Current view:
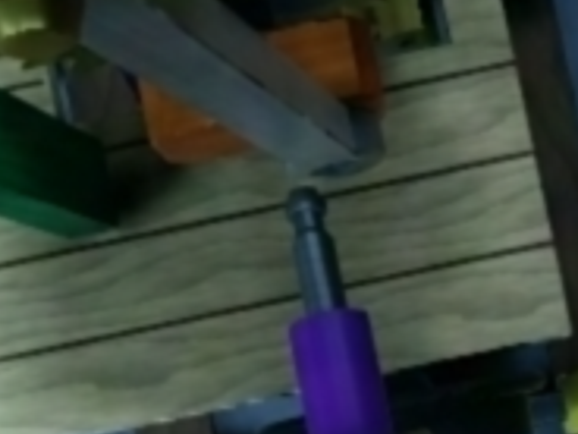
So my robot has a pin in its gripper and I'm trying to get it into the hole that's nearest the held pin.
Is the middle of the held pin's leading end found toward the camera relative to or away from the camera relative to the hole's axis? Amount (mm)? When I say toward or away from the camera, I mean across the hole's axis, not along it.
Can't tell exactly from this view: probably between 10 mm toward and 0 mm. I'd look again from closer, or from another side.

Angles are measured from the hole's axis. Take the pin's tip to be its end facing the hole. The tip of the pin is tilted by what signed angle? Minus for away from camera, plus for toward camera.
-13°

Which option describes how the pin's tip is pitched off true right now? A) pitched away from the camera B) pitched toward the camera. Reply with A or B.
A
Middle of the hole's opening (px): (337, 168)
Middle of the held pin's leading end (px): (302, 191)
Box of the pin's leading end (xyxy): [283, 183, 320, 199]
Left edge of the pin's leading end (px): (283, 195)
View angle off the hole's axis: 78 degrees
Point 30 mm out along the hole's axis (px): (379, 370)
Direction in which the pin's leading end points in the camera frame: [-0.21, -0.95, 0.24]
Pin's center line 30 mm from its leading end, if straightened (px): (345, 399)
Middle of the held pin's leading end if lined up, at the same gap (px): (341, 190)
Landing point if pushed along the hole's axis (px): (297, 169)
